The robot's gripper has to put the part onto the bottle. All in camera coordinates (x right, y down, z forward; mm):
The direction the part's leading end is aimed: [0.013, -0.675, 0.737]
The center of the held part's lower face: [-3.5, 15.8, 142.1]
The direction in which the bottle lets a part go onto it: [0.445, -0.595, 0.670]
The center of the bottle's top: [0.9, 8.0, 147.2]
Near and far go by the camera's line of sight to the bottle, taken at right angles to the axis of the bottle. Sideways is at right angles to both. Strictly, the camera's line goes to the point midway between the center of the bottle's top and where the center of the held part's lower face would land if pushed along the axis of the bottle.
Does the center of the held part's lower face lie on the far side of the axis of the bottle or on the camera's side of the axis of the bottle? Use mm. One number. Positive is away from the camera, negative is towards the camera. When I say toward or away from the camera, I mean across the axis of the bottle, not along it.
2.2

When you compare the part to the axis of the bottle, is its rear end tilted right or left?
right

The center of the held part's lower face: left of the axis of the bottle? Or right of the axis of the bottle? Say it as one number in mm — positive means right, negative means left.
1.1
